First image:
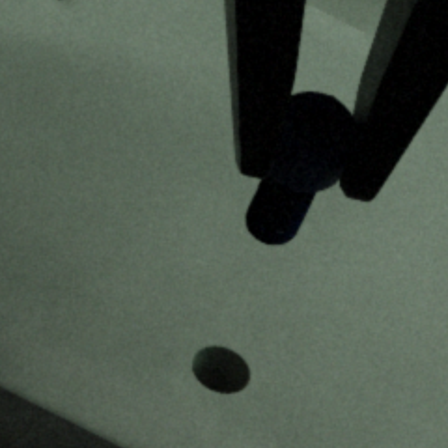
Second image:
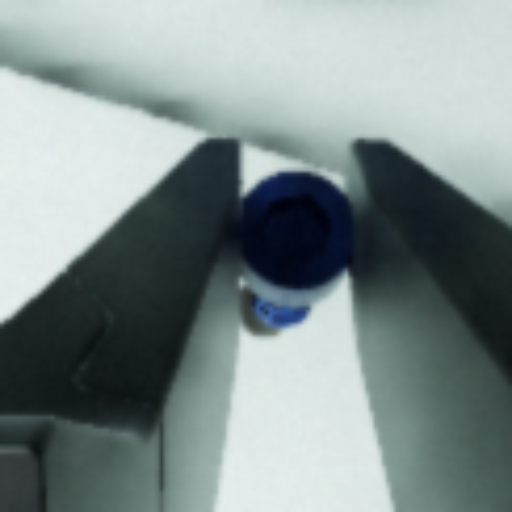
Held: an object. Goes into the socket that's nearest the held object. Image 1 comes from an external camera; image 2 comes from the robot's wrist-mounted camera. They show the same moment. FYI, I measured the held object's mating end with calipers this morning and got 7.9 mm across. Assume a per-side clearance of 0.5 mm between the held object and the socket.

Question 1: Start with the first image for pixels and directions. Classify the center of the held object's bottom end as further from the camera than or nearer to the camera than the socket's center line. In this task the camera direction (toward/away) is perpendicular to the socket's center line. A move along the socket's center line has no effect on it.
Nearer
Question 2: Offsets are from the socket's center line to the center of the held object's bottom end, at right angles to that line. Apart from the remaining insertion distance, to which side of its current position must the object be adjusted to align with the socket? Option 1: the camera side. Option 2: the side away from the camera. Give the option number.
2
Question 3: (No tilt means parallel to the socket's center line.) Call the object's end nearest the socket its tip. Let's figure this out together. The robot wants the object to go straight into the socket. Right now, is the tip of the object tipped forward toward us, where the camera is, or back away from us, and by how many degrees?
Back away from us, 13 degrees.
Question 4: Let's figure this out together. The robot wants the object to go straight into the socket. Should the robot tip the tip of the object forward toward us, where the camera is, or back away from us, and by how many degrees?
Forward toward us, 13 degrees.
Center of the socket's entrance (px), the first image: (220, 369)
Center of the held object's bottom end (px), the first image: (271, 223)
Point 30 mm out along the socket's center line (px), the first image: (277, 241)
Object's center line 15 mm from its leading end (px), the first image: (294, 173)
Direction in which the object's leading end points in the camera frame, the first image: [-0.21, 0.46, 0.86]
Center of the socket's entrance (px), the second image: (264, 306)
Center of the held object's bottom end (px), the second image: (282, 294)
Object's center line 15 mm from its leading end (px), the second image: (289, 262)
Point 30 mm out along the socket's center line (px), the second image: (264, 307)
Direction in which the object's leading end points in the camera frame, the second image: [-0.05, 0.50, 0.86]
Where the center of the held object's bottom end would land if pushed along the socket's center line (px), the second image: (279, 295)
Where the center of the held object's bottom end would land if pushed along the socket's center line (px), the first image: (205, 373)
